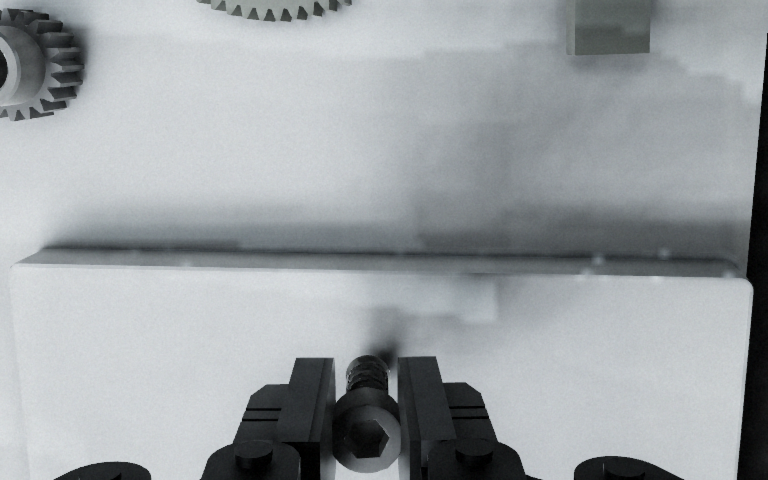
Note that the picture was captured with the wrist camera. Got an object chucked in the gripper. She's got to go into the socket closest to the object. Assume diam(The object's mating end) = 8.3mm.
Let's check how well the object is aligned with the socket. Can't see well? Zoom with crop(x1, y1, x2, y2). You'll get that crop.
crop(320, 330, 440, 450)
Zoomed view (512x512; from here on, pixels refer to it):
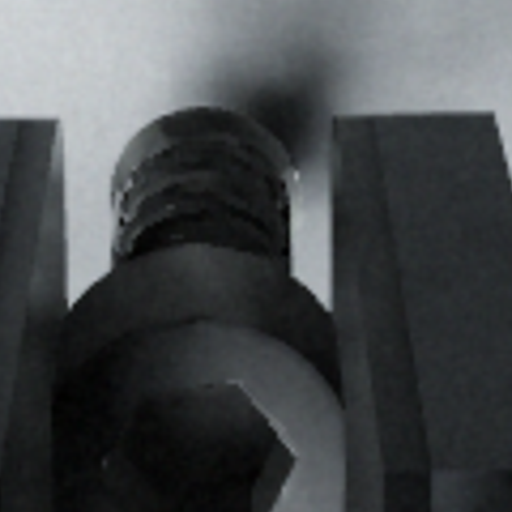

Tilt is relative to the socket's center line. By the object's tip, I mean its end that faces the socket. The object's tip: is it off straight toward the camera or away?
Away, by 3°.

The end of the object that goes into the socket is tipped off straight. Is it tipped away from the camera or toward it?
away

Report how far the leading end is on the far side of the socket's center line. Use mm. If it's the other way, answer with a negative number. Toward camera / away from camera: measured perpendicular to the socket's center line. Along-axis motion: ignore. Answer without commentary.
0

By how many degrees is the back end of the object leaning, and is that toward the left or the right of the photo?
6°, toward the right.

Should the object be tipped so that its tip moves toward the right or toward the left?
Its tip should move toward the right.

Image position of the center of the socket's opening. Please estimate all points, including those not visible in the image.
[205, 198]

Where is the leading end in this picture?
[202, 210]

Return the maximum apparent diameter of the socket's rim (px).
187

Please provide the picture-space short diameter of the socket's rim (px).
173

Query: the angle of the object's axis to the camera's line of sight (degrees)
21

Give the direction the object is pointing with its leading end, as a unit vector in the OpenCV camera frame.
[-0.01, -0.21, 0.98]

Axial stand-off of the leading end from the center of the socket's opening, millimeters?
3 mm

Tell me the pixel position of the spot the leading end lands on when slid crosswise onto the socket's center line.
[199, 218]

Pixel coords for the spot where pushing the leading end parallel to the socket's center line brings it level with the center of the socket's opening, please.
[209, 190]

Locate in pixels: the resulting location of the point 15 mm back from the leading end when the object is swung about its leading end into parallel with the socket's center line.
[158, 340]
